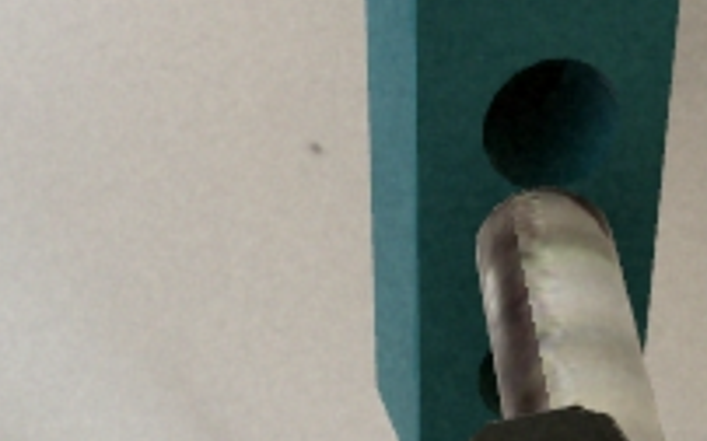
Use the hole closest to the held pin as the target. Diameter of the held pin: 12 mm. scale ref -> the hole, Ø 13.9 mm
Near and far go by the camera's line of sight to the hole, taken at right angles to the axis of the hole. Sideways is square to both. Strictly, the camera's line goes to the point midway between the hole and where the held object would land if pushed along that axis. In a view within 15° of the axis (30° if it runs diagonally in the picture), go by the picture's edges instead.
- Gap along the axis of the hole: 14 mm
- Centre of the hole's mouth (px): [552, 125]
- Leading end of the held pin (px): [541, 231]
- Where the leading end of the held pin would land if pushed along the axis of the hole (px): [494, 156]
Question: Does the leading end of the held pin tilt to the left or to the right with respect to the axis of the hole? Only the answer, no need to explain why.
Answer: Right
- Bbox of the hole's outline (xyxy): [483, 58, 620, 189]
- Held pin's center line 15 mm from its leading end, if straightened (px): [598, 324]
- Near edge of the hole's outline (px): [517, 71]
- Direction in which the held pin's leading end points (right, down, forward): [-0.19, -0.74, 0.64]
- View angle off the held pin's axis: 42°
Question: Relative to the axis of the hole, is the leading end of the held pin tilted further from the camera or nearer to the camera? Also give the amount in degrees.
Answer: Nearer, 4°
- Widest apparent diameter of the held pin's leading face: 136 px
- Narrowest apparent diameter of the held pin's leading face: 101 px
